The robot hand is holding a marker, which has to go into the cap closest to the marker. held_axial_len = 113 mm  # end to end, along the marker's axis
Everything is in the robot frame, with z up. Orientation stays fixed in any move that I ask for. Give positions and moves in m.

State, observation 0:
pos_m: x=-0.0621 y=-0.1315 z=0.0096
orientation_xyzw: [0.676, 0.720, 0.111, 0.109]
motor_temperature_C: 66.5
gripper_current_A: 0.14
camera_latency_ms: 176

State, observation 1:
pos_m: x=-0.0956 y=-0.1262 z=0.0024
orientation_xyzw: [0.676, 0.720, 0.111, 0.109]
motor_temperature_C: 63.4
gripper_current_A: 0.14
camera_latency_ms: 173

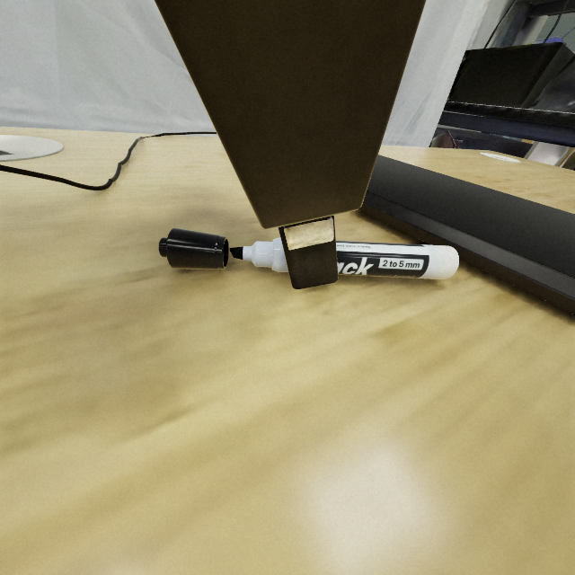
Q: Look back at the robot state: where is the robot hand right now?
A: x=-0.0956 y=-0.1262 z=0.0024
